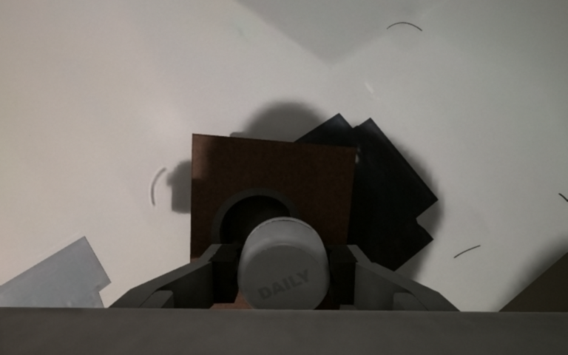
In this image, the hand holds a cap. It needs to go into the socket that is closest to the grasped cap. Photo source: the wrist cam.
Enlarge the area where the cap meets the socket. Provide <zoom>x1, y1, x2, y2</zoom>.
<zoom>200, 150, 400, 350</zoom>
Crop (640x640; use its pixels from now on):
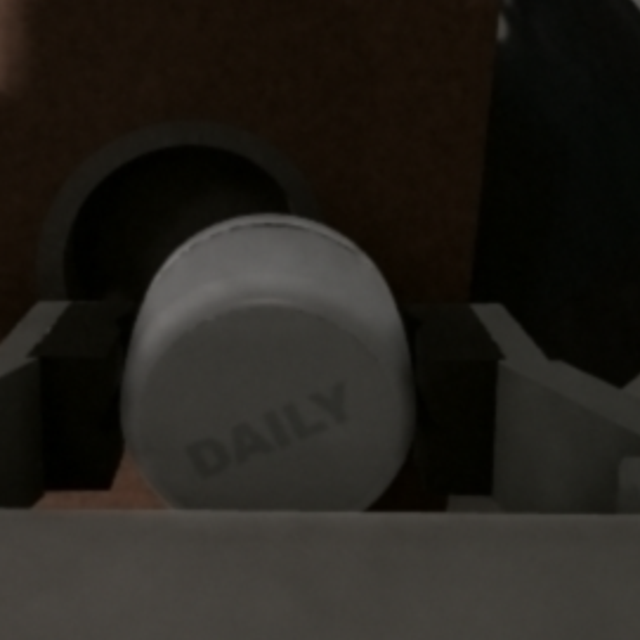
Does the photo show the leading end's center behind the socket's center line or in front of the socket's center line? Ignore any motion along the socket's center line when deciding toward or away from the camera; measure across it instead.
Behind
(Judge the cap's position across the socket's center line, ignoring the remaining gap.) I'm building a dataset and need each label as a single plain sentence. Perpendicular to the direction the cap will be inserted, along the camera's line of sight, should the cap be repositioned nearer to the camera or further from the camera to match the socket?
It should be repositioned nearer to the camera.
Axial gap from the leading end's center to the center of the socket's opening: 21.8 mm
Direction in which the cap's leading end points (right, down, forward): [0.01, -0.19, 0.98]
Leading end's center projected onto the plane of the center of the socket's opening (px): (249, 273)
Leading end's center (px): (268, 332)
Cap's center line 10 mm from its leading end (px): (268, 376)
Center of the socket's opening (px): (188, 262)
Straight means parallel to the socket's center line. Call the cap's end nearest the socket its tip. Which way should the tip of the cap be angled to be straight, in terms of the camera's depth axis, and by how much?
Away from the camera, 3°
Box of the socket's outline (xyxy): [62, 144, 304, 375]
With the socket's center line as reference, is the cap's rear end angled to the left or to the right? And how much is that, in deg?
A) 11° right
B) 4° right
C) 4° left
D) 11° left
D
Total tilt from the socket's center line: 12°
